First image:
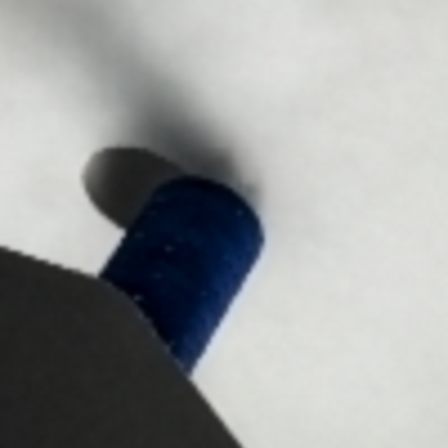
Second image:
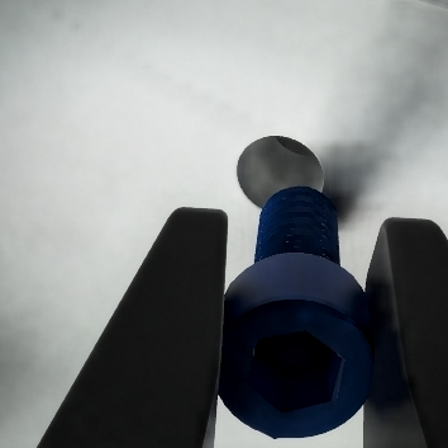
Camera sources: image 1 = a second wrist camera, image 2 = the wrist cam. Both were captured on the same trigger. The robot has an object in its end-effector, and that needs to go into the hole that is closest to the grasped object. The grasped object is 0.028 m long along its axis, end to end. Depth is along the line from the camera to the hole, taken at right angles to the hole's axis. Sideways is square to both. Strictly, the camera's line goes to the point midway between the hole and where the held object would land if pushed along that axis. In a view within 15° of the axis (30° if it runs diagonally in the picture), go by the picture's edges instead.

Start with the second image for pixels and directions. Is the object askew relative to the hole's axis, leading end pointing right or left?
left
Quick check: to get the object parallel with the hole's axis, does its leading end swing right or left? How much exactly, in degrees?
right, 8°
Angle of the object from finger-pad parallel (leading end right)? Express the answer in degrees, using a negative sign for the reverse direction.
+4
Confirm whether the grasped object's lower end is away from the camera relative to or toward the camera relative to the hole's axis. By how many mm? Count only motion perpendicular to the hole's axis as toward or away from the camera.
away, 3.2 mm
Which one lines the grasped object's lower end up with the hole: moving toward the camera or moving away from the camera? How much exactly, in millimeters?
toward, 3.2 mm
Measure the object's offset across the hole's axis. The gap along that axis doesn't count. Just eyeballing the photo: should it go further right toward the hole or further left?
It should go further left.
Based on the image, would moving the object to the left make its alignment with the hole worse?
No
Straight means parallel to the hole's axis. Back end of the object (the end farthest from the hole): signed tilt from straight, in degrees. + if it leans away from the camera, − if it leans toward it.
-10°
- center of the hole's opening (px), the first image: (144, 196)
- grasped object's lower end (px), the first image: (205, 224)
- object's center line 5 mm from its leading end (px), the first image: (178, 268)
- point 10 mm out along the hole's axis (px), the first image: (90, 310)
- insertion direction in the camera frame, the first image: [0.39, -0.60, 0.70]
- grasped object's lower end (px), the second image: (298, 219)
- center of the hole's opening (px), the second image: (279, 176)
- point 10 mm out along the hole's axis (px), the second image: (256, 226)
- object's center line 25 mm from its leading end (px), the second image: (294, 349)
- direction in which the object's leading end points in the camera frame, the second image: [-0.02, -0.36, 0.93]
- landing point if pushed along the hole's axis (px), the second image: (301, 214)
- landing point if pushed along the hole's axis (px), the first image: (211, 210)
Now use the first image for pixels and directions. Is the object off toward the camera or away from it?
toward
